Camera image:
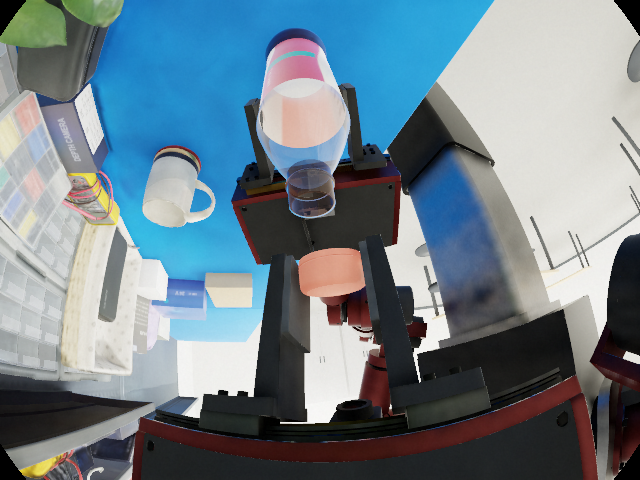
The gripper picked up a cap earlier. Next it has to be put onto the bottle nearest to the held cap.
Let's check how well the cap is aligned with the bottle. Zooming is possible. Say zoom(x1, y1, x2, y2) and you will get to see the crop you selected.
zoom(230, 130, 420, 320)
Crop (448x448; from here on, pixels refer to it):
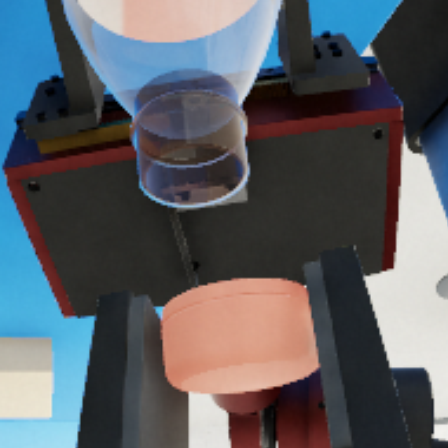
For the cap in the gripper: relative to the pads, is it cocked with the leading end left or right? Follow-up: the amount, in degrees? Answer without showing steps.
0°
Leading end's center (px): (236, 305)
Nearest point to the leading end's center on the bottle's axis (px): (211, 317)
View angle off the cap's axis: 71°
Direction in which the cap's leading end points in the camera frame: [-0.11, -0.91, 0.40]
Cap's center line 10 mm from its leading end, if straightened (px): (243, 353)
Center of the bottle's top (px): (194, 177)
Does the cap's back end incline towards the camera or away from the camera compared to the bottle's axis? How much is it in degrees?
Away, 4°
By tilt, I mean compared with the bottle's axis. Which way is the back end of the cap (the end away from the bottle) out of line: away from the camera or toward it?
Away from the camera
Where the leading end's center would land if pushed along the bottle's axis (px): (215, 163)
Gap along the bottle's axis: 34 mm
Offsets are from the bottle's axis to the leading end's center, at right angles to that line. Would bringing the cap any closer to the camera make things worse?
Yes
